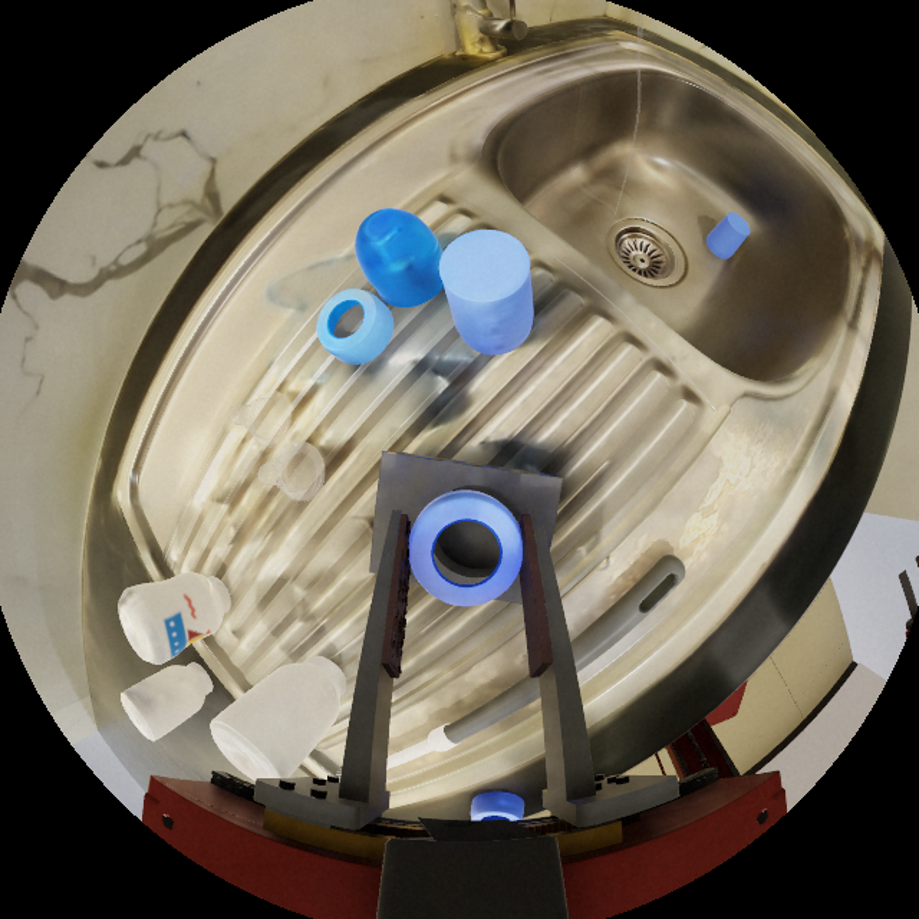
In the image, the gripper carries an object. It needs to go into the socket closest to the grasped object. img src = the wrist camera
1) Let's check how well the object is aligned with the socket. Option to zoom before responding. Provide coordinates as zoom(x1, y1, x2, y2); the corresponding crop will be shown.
zoom(360, 400, 570, 610)
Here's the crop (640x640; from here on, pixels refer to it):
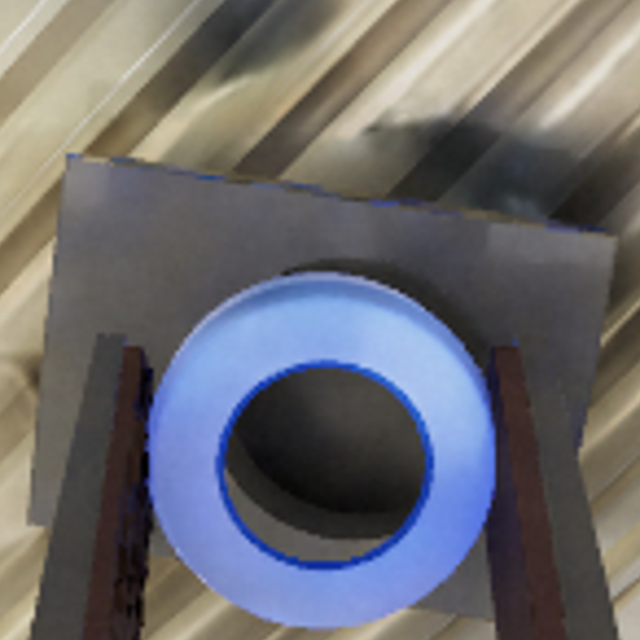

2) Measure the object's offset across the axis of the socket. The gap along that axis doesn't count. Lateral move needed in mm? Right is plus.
1.2 mm

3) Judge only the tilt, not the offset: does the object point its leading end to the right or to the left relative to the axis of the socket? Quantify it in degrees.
Left, 10 deg

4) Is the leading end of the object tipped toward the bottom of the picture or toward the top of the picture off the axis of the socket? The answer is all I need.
Down

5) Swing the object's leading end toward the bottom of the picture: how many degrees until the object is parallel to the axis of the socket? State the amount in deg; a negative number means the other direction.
-5
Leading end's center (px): [319, 437]
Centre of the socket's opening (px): [347, 403]
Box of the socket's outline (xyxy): [205, 258, 494, 539]
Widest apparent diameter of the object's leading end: 329 px
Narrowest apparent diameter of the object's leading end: 319 px
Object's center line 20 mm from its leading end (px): [324, 466]
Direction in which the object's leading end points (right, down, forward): [-0.01, 0.09, 1.00]
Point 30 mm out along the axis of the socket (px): [317, 456]

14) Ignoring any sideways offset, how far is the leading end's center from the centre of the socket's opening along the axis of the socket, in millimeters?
Unclear when looking along the axis: probably 13 to 30 mm. A look from the side would help.
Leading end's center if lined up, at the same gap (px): [328, 438]
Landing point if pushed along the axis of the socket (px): [340, 403]
